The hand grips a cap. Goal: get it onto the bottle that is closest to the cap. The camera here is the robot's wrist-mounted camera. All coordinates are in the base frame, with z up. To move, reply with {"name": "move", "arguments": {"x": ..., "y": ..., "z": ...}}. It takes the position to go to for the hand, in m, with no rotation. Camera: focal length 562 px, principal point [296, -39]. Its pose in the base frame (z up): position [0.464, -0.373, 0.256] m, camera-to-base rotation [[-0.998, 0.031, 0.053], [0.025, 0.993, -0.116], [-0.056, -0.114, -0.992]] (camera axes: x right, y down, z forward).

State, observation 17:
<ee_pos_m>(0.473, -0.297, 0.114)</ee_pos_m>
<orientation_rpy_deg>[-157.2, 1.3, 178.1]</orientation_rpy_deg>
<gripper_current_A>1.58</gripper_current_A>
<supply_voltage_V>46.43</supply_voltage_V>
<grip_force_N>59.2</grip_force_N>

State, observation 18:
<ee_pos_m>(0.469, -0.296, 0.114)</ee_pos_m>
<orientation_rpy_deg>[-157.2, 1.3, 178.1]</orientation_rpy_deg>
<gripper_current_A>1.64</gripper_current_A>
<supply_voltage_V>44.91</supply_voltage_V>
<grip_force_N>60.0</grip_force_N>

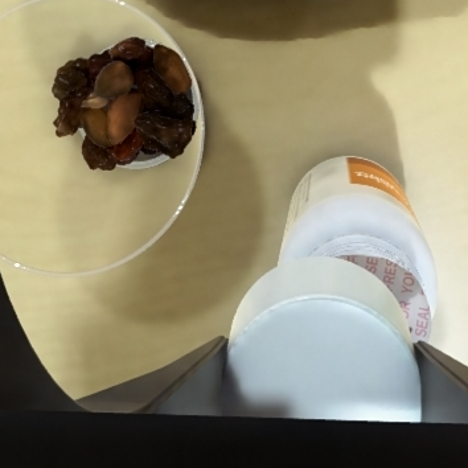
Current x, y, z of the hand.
(0.469, -0.296, 0.114)
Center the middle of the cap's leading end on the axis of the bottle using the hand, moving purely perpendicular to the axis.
{"name": "move", "arguments": {"x": 0.458, "y": -0.295, "z": 0.114}}
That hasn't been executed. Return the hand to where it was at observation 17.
{"name": "move", "arguments": {"x": 0.473, "y": -0.297, "z": 0.114}}
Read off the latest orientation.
[-157.2, 1.3, 178.1]
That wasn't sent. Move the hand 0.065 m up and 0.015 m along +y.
{"name": "move", "arguments": {"x": 0.469, "y": -0.281, "z": 0.179}}
